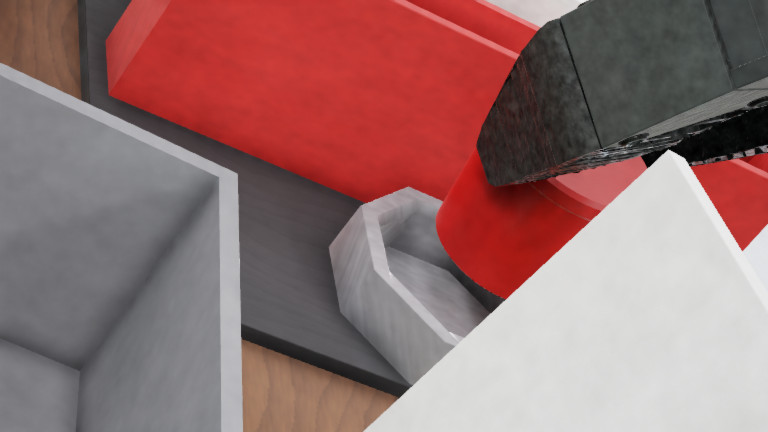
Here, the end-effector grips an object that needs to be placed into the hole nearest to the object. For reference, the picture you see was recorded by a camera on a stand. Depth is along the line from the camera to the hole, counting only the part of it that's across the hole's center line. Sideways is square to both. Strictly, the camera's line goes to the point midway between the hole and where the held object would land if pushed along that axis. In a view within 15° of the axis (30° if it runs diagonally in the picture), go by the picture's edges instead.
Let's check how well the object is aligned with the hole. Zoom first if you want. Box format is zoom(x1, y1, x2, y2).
zoom(300, 120, 590, 410)
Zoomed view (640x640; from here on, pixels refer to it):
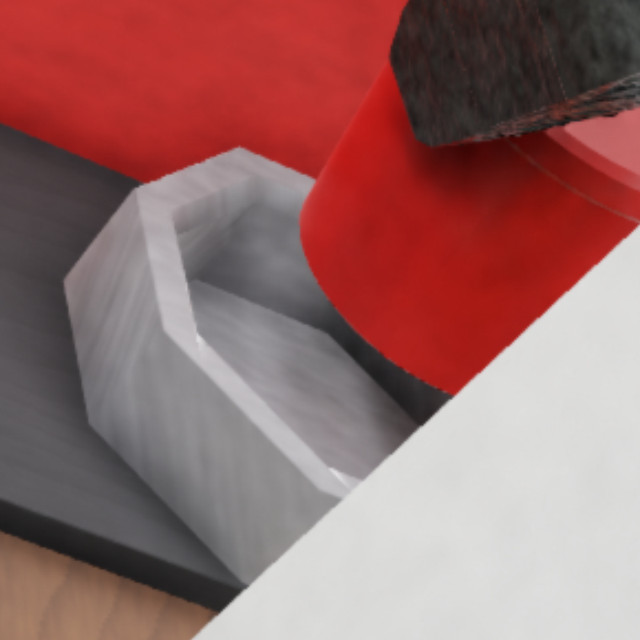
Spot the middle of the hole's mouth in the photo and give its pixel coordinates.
(365, 345)
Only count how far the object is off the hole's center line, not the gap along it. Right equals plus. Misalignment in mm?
1.7 mm
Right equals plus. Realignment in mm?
-1.7 mm
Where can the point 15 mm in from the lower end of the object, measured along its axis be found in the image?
(511, 190)
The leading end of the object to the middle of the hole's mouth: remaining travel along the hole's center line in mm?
10.3 mm
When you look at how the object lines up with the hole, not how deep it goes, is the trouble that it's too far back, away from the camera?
No
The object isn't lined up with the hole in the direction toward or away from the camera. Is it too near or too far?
Too near
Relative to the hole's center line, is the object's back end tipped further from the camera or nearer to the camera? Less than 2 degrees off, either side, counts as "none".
nearer
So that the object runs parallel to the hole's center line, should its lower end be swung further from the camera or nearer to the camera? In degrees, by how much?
3 degrees nearer
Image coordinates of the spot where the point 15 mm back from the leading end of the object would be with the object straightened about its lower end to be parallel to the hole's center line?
(516, 190)
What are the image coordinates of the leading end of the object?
(431, 292)
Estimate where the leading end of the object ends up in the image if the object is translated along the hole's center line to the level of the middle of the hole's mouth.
(375, 360)
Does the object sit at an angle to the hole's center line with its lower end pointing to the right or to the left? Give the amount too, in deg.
1 degree right
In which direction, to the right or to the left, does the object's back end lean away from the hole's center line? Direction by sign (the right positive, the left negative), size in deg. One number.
-1
